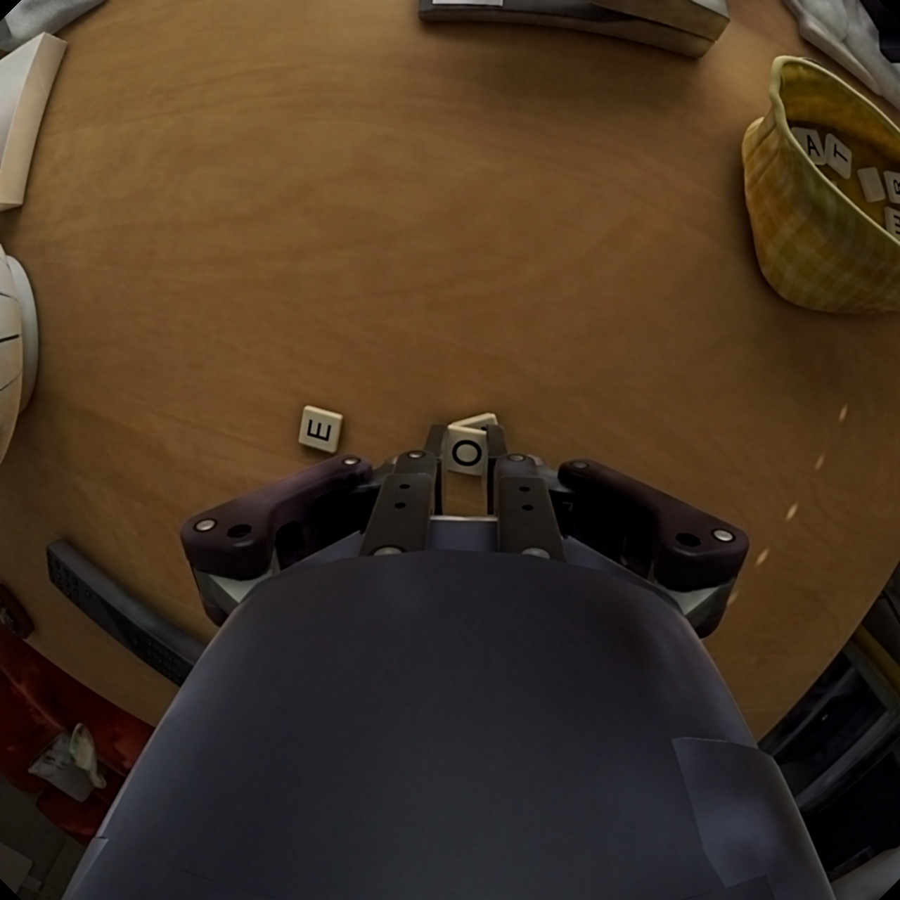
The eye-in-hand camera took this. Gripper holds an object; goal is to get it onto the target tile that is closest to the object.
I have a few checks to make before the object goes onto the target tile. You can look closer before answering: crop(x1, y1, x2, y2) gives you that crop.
crop(430, 400, 550, 520)
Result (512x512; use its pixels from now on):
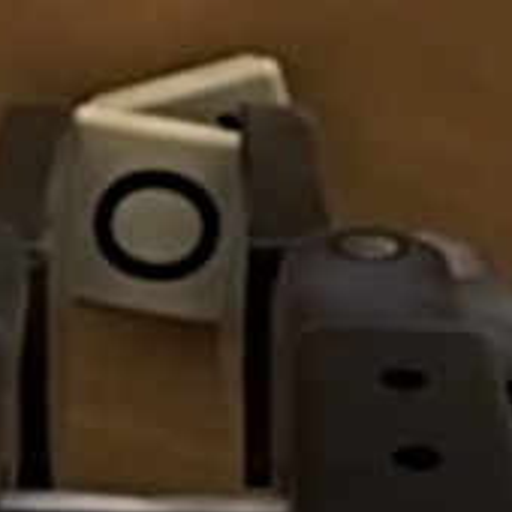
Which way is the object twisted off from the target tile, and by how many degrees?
Clockwise, 27°
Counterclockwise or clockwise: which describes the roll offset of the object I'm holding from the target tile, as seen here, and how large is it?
Clockwise, 27°.
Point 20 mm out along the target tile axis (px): (214, 242)
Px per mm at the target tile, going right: 9.9
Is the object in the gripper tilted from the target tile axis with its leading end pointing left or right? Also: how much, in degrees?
0°
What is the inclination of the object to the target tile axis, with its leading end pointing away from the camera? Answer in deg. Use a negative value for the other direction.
4
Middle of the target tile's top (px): (211, 173)
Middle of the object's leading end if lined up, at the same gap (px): (213, 216)
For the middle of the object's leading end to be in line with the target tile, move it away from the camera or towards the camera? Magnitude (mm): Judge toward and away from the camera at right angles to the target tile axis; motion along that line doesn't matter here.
0 mm
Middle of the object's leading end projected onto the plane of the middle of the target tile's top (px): (158, 170)
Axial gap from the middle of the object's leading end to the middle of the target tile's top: 13 mm
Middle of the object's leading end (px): (156, 213)
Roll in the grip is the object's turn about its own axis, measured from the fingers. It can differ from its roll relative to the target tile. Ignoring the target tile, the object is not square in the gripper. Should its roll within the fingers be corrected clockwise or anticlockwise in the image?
Anticlockwise
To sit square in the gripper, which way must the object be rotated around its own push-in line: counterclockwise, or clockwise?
It must be rotated counterclockwise, by 9 degrees.
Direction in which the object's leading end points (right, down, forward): [0.05, -0.27, 0.96]
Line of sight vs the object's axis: 16°
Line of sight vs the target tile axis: 18°
